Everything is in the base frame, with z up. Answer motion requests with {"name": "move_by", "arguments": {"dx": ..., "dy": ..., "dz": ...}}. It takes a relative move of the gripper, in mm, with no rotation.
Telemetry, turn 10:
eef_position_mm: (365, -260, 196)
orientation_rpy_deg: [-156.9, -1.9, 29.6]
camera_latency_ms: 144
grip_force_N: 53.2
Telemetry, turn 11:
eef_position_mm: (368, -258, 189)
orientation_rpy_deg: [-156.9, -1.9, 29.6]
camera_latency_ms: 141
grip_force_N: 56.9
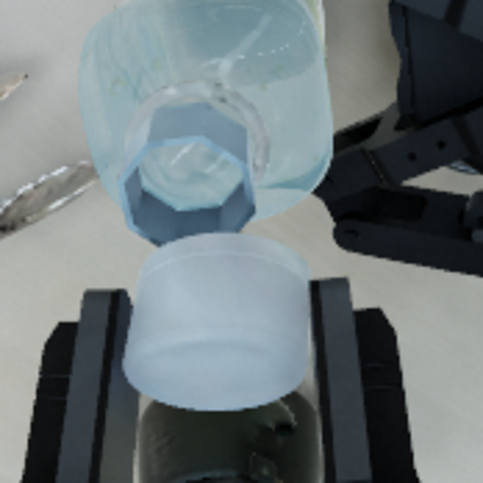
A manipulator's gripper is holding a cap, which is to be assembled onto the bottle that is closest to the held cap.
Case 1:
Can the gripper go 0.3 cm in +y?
{"name": "move_by", "arguments": {"dx": 0, "dy": 3, "dz": 0}}

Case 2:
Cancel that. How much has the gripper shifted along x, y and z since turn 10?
(3, 2, -7)

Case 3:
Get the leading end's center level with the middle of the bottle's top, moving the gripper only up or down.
{"name": "move_by", "arguments": {"dx": 0, "dy": 0, "dz": -12}}
